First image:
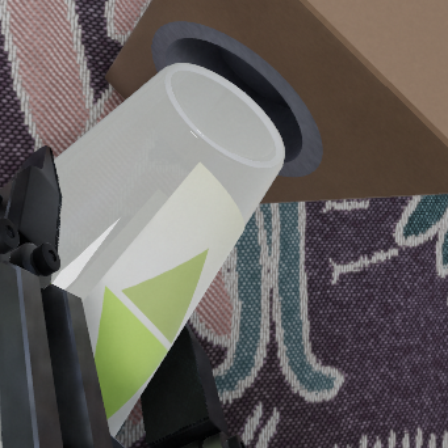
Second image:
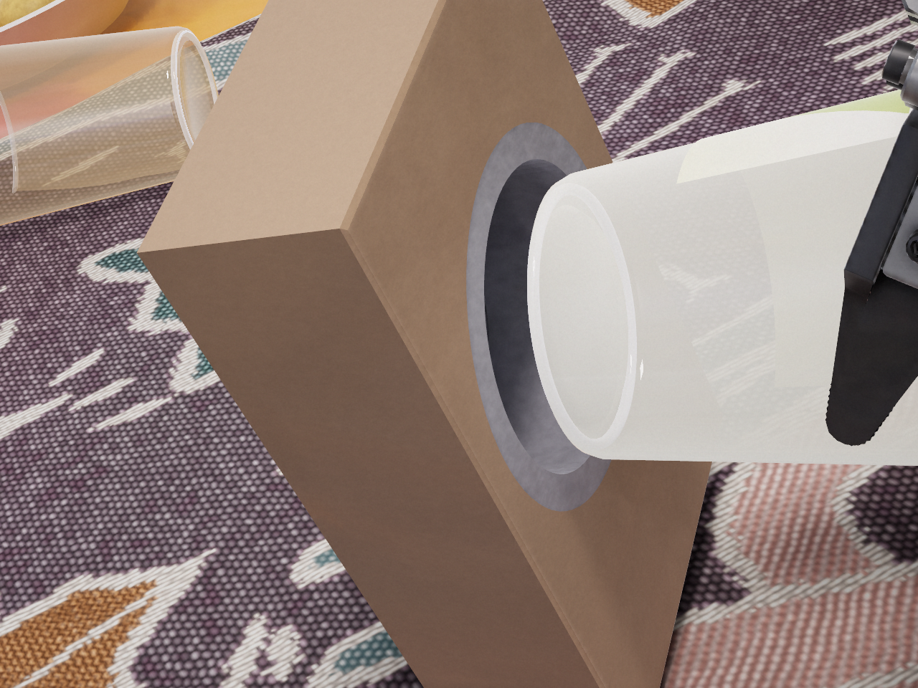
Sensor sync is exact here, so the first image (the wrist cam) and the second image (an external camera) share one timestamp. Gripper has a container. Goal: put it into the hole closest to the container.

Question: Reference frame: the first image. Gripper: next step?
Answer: Tilt the container's rear end 3° left, pivoting on its leading end. Shift the container 3 mm closer to the camera. Then push it straight in.

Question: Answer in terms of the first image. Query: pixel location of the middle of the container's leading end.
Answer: (220, 112)

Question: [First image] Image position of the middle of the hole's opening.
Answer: (227, 103)

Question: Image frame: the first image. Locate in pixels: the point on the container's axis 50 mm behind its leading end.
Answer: (134, 213)

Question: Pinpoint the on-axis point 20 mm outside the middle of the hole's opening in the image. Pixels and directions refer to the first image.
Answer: (192, 139)

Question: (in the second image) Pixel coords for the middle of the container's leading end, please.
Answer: (575, 322)

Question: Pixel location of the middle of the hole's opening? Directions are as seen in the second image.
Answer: (553, 316)

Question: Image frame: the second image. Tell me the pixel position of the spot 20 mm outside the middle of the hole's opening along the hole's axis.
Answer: (650, 307)

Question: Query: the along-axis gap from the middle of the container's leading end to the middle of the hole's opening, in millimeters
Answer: 3 mm

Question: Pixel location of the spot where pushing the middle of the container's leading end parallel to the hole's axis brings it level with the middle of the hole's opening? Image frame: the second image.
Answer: (559, 323)

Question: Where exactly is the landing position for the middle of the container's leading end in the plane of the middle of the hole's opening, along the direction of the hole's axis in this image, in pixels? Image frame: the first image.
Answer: (225, 106)
